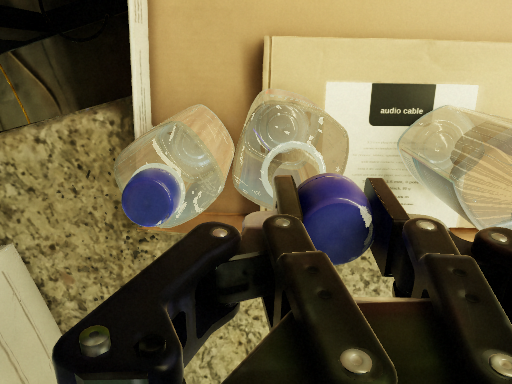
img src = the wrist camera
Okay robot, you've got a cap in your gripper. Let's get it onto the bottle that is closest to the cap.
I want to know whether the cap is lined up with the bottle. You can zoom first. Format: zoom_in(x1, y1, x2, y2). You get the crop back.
zoom_in(260, 140, 410, 290)
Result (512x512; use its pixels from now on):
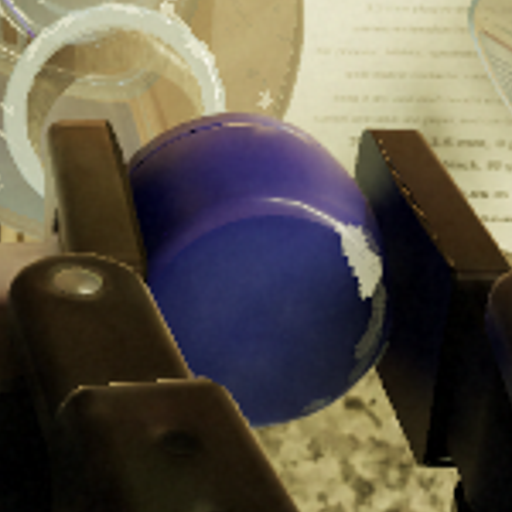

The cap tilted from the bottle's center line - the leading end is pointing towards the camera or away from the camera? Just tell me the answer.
Towards

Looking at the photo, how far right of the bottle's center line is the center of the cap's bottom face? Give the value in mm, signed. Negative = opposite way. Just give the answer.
+8.9

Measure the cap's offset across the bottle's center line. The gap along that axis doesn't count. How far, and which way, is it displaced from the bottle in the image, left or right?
8.9 mm right
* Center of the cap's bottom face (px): [224, 226]
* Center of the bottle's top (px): [122, 148]
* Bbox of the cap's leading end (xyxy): [98, 108, 351, 336]
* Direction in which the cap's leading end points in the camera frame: [-0.03, -0.42, 0.91]
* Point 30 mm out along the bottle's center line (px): [140, 217]
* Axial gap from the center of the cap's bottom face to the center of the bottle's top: 34.0 mm
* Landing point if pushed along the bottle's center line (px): [190, 146]
